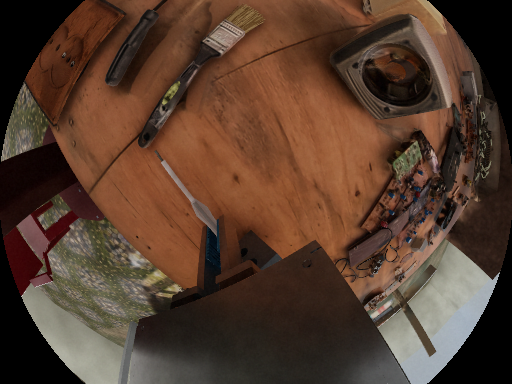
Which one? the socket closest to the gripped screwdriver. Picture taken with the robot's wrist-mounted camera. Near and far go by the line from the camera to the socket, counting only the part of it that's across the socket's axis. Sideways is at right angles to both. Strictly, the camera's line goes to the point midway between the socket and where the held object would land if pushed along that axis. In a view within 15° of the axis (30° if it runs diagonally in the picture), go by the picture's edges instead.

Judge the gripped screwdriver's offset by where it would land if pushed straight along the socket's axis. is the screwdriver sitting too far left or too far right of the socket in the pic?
too far left
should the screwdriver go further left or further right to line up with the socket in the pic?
further right
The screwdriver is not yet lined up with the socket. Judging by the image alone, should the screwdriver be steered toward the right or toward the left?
Toward the right
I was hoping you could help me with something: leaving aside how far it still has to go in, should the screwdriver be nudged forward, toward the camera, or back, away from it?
forward
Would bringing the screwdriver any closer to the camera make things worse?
No
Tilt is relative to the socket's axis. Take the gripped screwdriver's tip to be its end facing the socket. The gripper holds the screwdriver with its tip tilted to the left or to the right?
The tip is tilted to the left.
